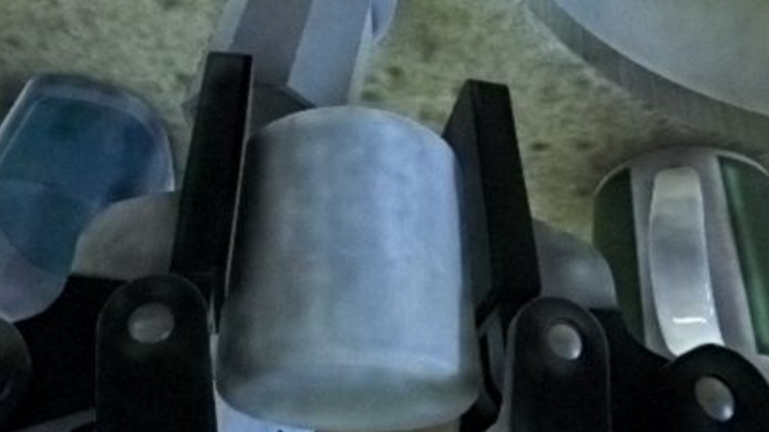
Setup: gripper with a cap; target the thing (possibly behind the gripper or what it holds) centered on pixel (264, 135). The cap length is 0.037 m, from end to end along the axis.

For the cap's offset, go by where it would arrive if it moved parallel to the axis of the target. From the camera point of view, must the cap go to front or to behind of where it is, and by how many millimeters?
To behind, 8.5 mm

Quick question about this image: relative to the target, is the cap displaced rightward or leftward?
It's displaced rightward.

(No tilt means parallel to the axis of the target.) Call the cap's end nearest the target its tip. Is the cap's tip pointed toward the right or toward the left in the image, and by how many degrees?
Toward the left, 9°
